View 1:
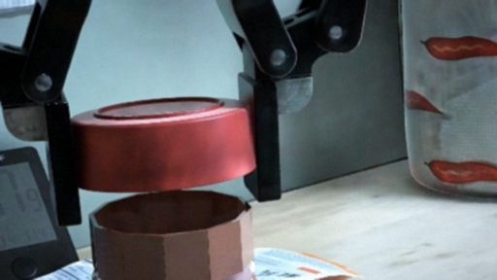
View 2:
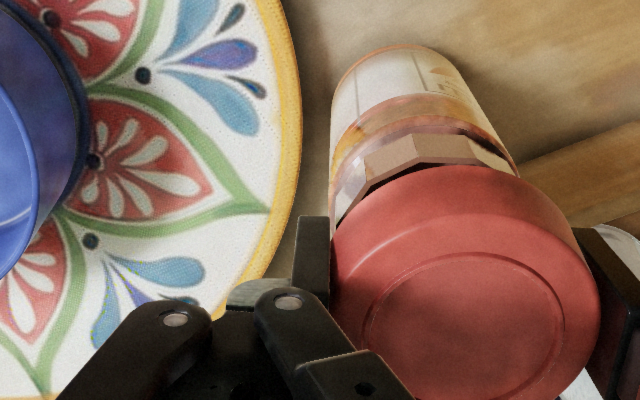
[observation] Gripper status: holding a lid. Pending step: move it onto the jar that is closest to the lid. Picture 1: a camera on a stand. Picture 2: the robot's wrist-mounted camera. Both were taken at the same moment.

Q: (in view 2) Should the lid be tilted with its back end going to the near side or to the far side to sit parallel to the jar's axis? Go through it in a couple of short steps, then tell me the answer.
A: If it were straight, the lid would be seen about 32° from end-on
It's seen about 36° from end-on
Its back end leans 36 - 32 = 4° to the far side, so its leading end points to the near side
Answer: Near side

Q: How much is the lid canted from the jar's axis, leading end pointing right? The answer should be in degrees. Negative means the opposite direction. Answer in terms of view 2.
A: 2

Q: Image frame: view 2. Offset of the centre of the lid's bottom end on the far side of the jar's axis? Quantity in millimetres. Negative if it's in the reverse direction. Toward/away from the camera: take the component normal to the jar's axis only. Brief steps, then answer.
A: View 2: leading end at (448, 279), jar at (437, 253)
View 1: leading end at (164, 173), jar at (169, 210)
Let g be the gap along the axis, d the offset away from view 2's camera, and s the offset to the right in view 2
s ≈ 0.7 mm
In view 2 it looks 6.2 mm out along the axis: 0.49 g + 0.87 d = 6.2
In view 1 it looks 11.2 mm out along the axis: 0.96 g + 0.25 d - 0.14 s = 11.2
Solving: g = 11.6 mm, d = 0.6 mm
Answer: 0.6
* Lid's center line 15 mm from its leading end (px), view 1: (159, 125)
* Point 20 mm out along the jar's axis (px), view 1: (165, 147)
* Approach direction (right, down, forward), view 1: [0.06, 0.97, 0.23]
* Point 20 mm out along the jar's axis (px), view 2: (450, 297)
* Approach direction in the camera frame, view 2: [0.01, -0.40, 0.91]
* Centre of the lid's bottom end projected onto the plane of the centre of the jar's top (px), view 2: (440, 254)
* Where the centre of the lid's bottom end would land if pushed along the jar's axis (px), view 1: (167, 210)
